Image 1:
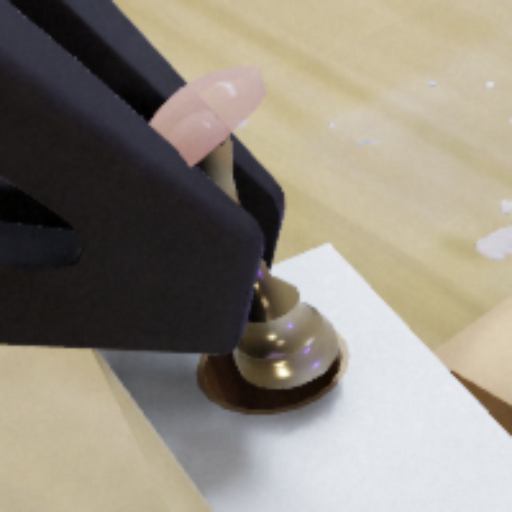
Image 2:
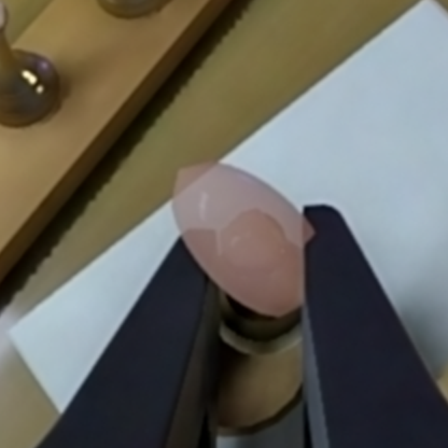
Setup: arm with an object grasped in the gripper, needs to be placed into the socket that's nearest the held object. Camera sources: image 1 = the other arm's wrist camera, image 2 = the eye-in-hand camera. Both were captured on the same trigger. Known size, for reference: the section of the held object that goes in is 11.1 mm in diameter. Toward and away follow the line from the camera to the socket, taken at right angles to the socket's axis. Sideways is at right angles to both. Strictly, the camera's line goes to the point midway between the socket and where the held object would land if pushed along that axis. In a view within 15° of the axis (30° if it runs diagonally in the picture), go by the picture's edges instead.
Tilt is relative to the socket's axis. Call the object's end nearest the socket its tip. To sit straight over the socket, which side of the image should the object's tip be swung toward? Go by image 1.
Left

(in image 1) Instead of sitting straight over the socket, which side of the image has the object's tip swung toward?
Right

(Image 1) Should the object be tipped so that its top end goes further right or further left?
right

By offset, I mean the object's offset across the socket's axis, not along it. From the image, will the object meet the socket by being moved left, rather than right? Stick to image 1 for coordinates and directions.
Yes

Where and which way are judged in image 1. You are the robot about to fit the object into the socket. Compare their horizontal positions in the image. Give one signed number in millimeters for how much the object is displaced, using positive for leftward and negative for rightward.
-2.0 mm

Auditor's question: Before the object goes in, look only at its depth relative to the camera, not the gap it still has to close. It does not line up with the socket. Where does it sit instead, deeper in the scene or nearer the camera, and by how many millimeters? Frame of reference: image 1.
Nearer the camera, 4.3 mm

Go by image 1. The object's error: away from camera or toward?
Toward the camera.

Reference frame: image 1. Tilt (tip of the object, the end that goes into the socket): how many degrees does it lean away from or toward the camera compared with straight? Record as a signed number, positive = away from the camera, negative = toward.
-3°

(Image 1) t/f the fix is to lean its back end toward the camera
true
